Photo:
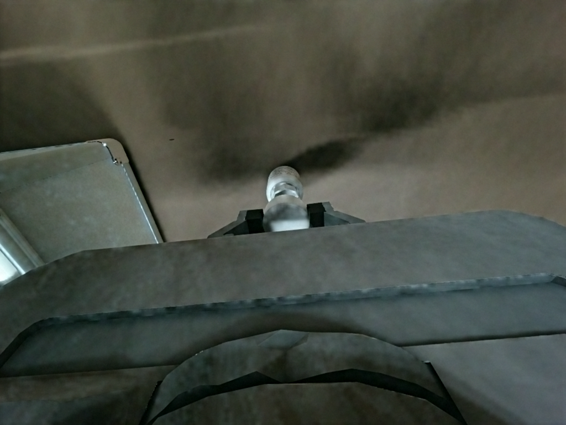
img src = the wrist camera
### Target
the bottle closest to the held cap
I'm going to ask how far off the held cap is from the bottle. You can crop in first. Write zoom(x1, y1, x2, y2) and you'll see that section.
zoom(250, 150, 350, 250)
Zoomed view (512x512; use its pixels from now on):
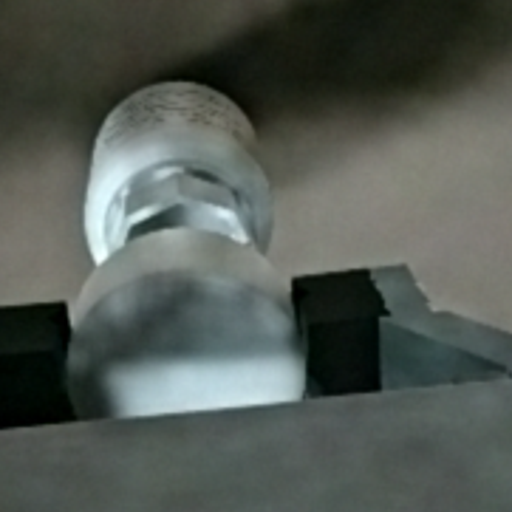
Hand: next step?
Move the held cap 4 mm to the far side. Then guide it straight on.
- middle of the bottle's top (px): (181, 266)
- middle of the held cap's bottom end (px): (184, 330)
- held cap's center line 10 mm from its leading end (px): (185, 366)
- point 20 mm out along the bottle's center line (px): (183, 323)
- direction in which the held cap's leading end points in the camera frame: [0.00, -0.44, 0.90]
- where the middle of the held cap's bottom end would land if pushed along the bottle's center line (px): (180, 242)
